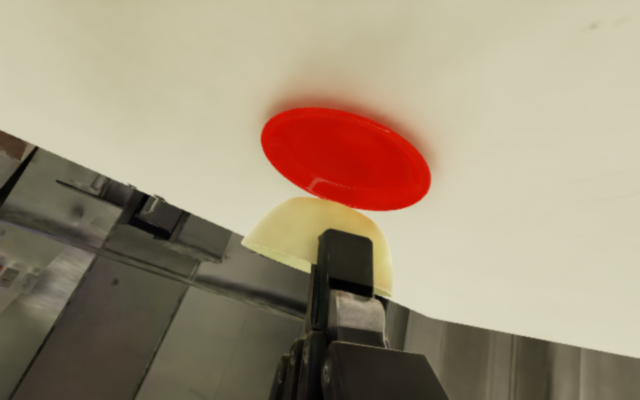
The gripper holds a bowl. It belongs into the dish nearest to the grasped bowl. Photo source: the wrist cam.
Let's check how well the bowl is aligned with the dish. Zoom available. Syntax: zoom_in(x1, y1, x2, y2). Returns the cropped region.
zoom_in(260, 40, 530, 310)
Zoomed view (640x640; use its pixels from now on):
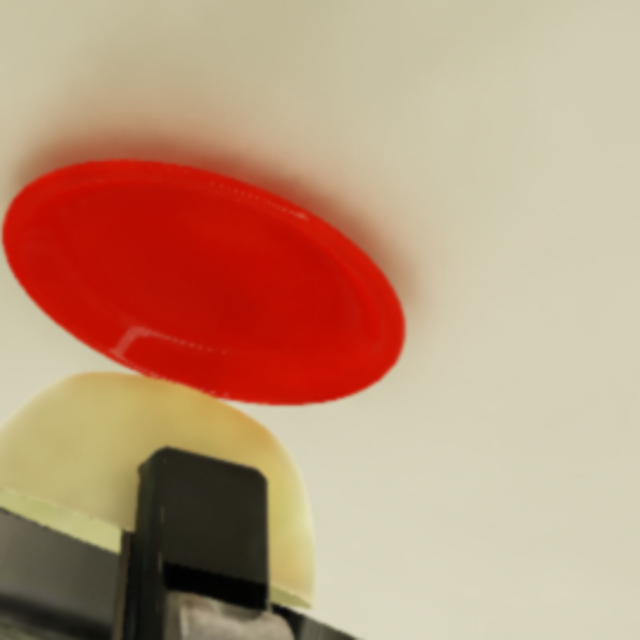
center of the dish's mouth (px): (189, 307)
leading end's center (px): (180, 403)
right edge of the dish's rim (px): (366, 364)
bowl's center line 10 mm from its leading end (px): (167, 443)
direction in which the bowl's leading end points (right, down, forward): [0.32, -0.90, 0.28]
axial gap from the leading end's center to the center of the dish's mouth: 23 mm
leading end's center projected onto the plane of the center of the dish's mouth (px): (207, 320)

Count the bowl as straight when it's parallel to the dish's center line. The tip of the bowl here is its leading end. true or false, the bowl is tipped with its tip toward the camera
true

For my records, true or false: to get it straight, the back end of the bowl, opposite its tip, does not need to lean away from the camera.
True

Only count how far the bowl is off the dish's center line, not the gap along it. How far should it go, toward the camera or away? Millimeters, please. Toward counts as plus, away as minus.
+4 mm

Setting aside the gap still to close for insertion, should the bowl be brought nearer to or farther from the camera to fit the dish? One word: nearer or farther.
nearer
